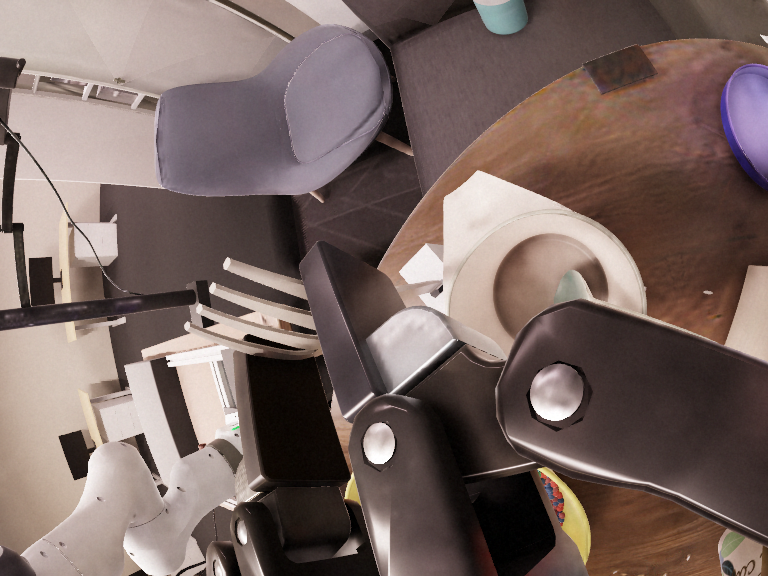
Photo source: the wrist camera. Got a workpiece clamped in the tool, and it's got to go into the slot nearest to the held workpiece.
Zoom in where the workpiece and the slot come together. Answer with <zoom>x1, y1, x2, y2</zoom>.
<zoom>390, 240, 490, 340</zoom>
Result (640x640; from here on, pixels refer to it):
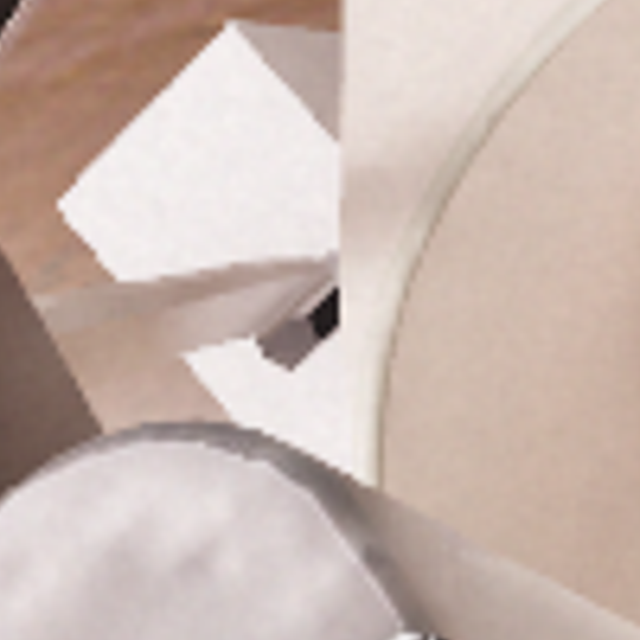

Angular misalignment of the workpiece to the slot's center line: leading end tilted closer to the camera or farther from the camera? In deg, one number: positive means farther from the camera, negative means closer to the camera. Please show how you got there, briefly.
Leading end at [291, 296]
50 mm back along its center line: [133, 340]
If it were straight, that would be at [46, 347]
The difference has a component of 83.6 px closer to the camera
At about 12.63 px/mm, that's 83.6 / 12.63 = 6.6 mm
Its back end leans asin(6.6 / 50) = 8° that way, so its leading end points farther from the camera
=> 8

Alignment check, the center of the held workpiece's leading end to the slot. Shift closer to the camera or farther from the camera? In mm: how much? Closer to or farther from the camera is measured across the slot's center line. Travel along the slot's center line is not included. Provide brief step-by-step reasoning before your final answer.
Leading end at [291, 296], slot at [310, 312]
Gap along the axis ≈ 3.1 mm
Pushed straight in, it lands at [303, 294]
Its miss has a component of 3.2 px farther from the camera
Scale that way ≈ 10.0 px/mm
Offset = 3.2 / 10.0 = 0.3 mm
=> closer, 0.3 mm

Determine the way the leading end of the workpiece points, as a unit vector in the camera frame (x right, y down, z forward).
[0.37, -0.07, 0.93]
